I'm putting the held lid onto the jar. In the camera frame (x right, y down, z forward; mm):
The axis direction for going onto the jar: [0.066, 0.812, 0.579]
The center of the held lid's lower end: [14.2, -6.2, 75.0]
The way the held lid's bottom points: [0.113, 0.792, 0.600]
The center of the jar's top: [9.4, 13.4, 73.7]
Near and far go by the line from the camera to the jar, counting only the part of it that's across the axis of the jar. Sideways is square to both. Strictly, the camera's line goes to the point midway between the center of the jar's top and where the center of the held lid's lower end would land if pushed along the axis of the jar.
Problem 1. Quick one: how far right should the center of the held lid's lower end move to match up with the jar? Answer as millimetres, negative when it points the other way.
-4
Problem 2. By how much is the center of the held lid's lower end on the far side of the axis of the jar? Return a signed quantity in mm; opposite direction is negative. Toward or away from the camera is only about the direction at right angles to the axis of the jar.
13
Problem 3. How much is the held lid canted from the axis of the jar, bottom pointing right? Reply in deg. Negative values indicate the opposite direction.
2
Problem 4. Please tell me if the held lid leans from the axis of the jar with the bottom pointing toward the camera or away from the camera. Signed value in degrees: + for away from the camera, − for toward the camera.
2
